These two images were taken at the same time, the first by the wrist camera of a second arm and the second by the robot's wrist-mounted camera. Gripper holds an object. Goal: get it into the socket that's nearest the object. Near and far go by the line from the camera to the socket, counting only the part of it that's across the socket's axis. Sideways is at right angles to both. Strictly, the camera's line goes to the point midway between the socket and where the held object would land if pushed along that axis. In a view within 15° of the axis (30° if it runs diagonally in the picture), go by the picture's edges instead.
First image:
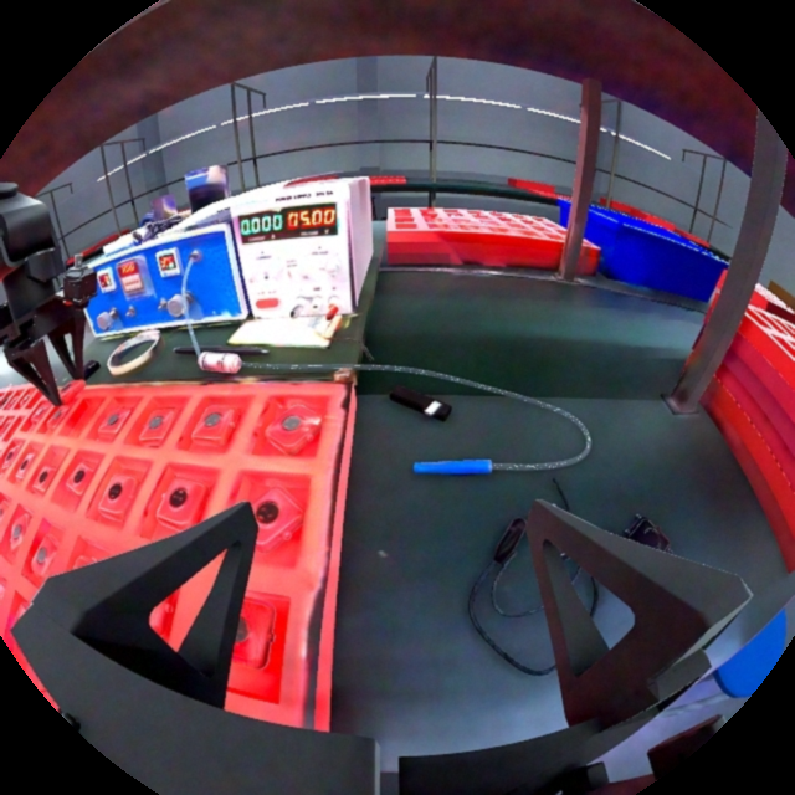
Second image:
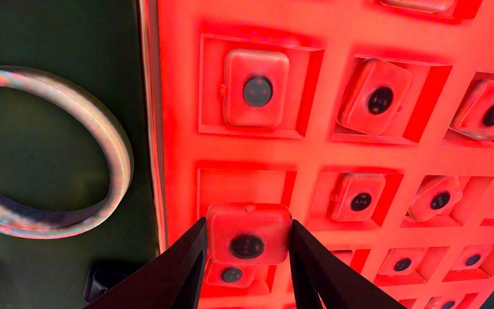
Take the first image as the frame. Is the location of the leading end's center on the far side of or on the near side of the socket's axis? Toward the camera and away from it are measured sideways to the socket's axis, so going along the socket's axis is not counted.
Near side

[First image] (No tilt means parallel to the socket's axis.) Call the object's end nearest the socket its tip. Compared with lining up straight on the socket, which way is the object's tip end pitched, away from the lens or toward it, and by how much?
Toward the lens, 4°

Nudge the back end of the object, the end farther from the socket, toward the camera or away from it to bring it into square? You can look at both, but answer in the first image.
Toward the camera

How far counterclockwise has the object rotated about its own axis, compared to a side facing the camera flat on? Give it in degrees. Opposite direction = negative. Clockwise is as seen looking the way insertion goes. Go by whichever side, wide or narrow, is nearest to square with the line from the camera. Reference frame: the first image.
31

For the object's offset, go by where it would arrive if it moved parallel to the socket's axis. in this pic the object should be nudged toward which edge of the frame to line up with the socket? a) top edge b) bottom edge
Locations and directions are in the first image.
b

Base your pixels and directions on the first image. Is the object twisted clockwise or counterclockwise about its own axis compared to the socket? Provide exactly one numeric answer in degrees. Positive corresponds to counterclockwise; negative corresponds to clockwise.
5

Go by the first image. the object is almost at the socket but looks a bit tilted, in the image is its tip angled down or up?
its tip is angled down.

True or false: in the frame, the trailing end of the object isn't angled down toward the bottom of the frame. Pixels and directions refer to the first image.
True
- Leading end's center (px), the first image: (69, 396)
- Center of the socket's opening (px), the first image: (79, 416)
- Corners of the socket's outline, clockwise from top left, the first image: (83, 398), (103, 398), (75, 438), (57, 435)
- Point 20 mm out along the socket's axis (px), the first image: (70, 403)
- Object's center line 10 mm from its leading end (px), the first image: (66, 388)
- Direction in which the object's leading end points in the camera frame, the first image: [0.03, 0.83, 0.55]
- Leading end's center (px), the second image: (248, 228)
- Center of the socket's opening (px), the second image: (245, 202)
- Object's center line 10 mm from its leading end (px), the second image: (248, 244)
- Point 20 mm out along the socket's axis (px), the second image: (249, 223)
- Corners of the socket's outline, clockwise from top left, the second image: (197, 167), (297, 170), (284, 230), (196, 231)
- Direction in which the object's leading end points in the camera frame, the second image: [0.02, -0.41, 0.91]
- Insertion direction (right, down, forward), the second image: [-0.14, -0.41, 0.90]
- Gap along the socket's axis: 29.2 mm
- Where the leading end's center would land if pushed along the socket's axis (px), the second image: (241, 195)
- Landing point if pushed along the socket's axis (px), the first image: (83, 415)
